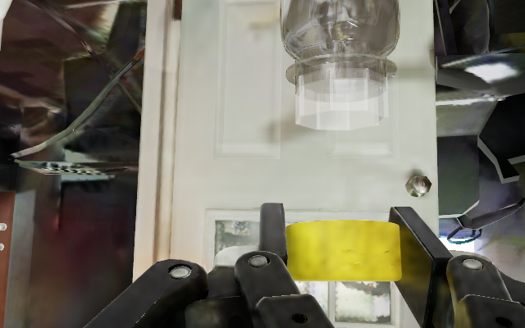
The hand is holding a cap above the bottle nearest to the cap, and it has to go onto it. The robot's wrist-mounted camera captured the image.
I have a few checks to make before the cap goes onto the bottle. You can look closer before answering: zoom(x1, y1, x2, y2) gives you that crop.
zoom(200, 48, 480, 328)
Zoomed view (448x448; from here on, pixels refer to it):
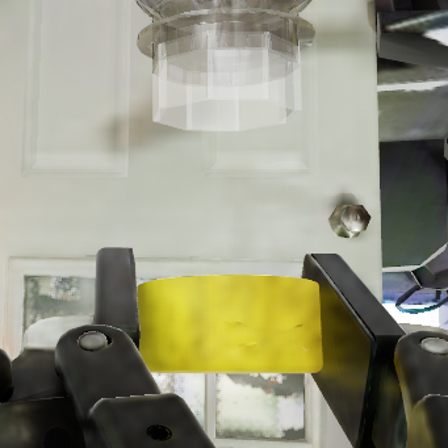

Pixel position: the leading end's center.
(226, 285)

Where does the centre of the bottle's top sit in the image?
(225, 116)

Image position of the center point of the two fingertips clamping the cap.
(214, 289)

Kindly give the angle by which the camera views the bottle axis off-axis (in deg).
77°

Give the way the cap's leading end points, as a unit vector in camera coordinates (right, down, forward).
[0.00, -0.97, 0.23]

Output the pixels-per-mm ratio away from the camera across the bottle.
1.2

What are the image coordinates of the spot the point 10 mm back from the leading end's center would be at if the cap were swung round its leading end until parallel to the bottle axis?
(226, 338)

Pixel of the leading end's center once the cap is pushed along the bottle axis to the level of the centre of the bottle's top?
(225, 118)

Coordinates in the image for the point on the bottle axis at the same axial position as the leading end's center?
(225, 285)

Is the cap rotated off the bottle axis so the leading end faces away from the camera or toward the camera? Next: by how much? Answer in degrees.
Away, 5°

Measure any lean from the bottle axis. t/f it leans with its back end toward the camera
true

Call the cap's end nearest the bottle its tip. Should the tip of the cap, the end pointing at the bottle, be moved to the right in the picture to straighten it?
Yes

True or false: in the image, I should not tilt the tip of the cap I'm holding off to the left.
True

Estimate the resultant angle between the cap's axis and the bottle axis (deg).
5°
